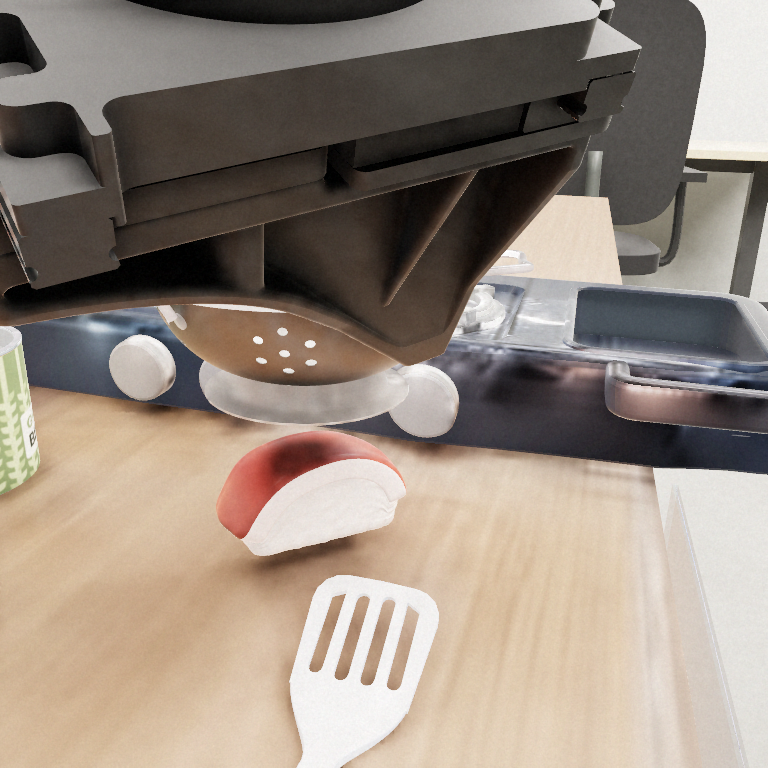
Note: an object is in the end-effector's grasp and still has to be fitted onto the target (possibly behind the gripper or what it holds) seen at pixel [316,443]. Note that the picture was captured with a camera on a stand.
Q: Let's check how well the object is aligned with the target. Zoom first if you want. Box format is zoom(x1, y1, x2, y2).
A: zoom(120, 210, 470, 560)
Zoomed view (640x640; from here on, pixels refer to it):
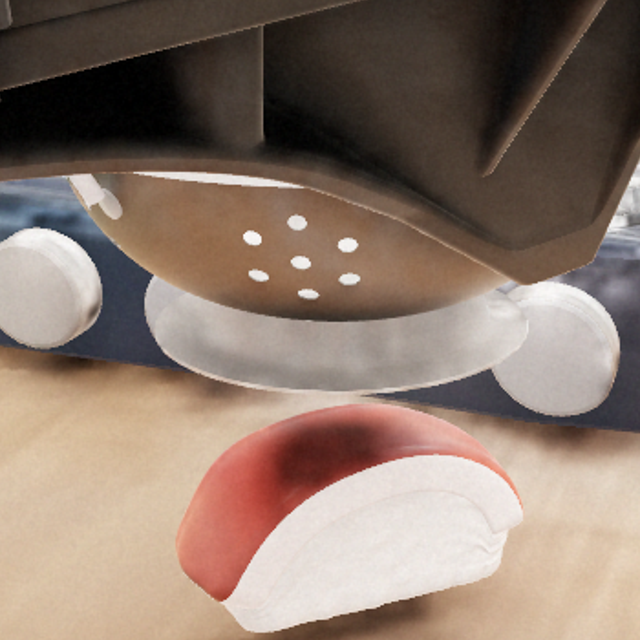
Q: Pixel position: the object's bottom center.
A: (343, 325)
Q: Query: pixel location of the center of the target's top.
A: (359, 426)
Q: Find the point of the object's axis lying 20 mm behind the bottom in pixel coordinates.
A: (342, 207)
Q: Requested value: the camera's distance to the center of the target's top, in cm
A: 24.4 cm
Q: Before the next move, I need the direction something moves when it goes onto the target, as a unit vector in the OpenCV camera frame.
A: [-0.02, 0.94, 0.34]
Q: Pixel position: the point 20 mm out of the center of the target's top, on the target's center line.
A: (359, 317)
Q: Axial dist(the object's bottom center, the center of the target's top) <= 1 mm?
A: No
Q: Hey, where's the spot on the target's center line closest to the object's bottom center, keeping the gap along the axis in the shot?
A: (359, 318)
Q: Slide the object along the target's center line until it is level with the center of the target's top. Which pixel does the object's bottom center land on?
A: (344, 435)
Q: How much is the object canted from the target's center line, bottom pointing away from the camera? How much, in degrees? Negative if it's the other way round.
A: 0
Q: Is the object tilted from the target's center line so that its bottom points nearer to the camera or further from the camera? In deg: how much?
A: 0°
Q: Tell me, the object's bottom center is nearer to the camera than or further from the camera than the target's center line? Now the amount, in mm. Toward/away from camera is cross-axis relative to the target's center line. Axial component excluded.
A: Nearer, 3.3 mm
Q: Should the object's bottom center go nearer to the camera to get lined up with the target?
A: No
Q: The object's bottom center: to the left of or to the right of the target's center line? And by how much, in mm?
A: Left, 2.6 mm
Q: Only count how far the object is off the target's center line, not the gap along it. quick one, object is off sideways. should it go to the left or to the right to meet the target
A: to the right
